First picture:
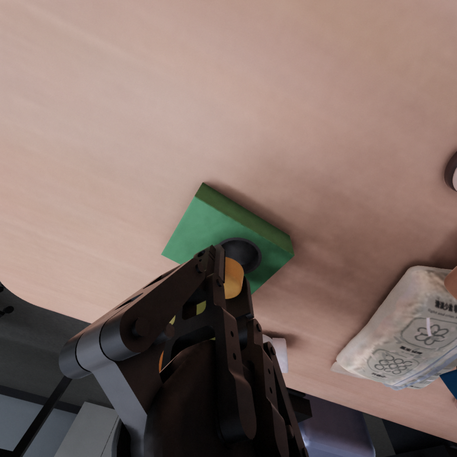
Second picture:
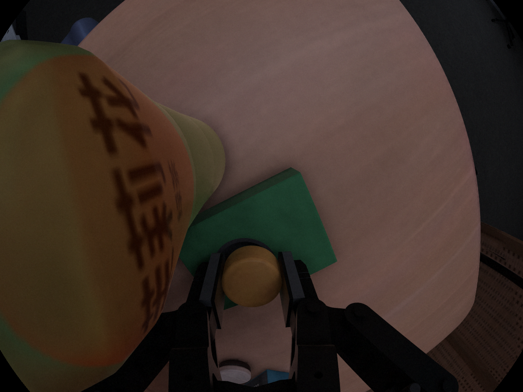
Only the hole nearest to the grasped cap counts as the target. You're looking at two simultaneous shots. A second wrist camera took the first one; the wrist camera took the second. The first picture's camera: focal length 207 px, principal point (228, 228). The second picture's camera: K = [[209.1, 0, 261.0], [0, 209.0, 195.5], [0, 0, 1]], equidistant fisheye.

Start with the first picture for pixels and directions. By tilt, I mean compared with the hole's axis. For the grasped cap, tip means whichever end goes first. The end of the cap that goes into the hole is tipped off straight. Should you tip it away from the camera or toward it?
away

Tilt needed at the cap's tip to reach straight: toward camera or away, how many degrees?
Away, 3.5°

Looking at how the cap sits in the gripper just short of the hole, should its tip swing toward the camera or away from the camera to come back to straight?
Its tip should swing 3.5° away from the camera.

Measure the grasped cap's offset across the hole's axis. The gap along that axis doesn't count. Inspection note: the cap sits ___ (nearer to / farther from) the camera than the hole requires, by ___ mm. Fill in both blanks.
Farther from, 1.4 mm

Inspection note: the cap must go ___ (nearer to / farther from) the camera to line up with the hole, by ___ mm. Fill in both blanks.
Nearer to, 1.4 mm

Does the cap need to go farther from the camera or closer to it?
Closer to the camera, by 1.4 mm.

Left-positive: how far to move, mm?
-9.0 mm
